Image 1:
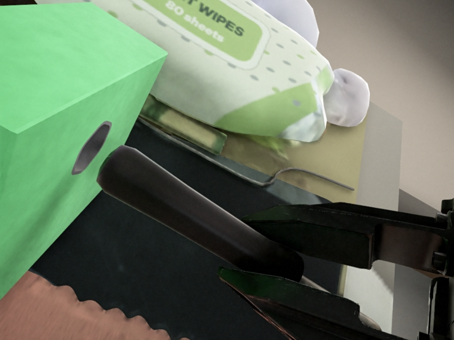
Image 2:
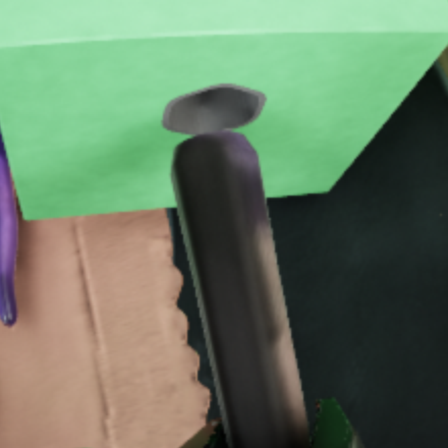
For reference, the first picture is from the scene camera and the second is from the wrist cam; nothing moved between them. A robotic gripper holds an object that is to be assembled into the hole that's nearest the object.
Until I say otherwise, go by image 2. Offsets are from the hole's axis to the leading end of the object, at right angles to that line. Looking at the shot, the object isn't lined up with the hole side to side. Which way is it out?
Left

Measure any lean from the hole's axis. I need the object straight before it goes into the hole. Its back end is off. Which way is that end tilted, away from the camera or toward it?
Away from the camera.
